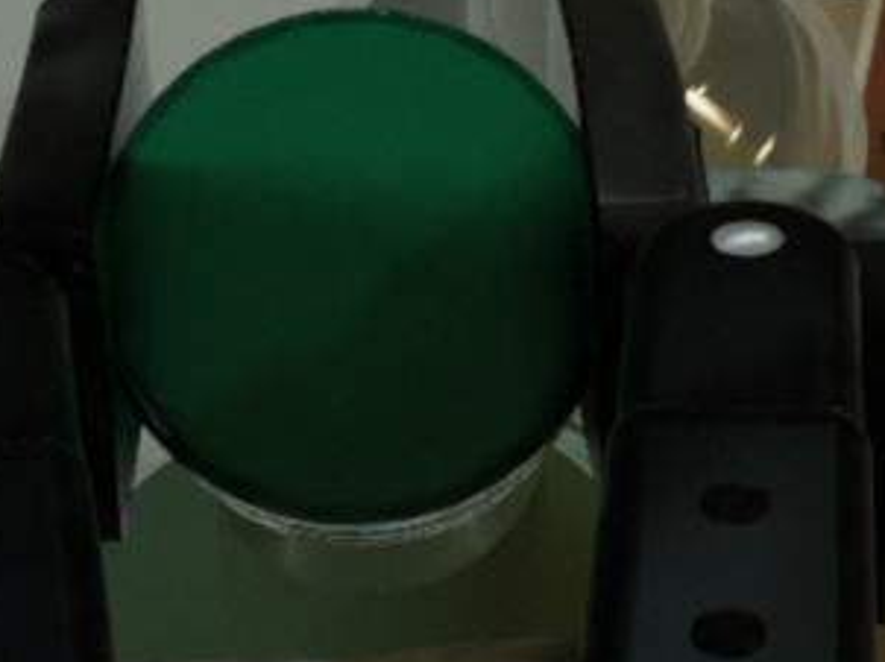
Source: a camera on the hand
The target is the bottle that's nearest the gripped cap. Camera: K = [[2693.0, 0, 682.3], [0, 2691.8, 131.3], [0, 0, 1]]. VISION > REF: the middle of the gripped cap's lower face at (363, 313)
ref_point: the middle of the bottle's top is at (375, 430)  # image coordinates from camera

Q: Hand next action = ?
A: Swing the gripped cap's tail end 20° away from the viewer, pivoting on its lower end. Then push it straight on.
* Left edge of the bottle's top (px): (199, 447)
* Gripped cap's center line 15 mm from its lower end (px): (359, 280)
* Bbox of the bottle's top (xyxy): [201, 279, 545, 590]
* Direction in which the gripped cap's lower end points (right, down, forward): [-0.10, 0.20, 0.97]
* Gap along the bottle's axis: 18.6 mm
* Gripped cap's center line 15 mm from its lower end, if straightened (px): (354, 202)
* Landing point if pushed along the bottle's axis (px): (373, 431)
